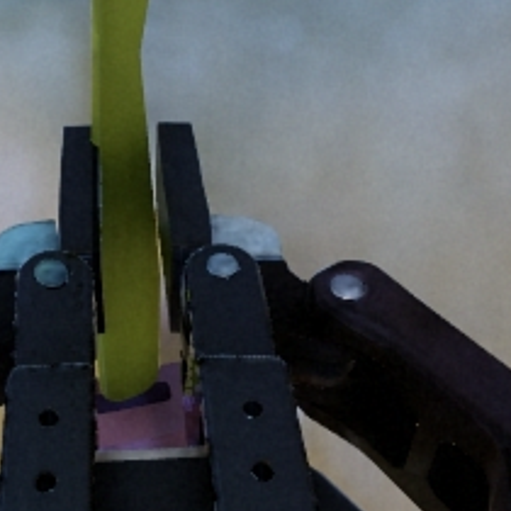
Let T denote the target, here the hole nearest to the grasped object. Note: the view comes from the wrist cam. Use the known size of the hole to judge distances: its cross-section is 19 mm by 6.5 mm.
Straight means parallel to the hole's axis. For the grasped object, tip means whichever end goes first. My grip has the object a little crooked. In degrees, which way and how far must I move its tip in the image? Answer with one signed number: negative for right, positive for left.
-5°
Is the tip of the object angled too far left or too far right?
Too far left
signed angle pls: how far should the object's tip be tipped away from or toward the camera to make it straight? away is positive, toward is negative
+4°
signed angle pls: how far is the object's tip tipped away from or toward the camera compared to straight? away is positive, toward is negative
-4°
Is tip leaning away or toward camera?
toward
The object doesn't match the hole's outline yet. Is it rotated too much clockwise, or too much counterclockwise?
It's rotated too much counterclockwise.
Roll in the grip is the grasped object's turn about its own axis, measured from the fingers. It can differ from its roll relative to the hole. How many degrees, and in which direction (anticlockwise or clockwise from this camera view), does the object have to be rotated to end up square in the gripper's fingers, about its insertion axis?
25°, clockwise
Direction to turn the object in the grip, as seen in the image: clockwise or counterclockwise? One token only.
clockwise
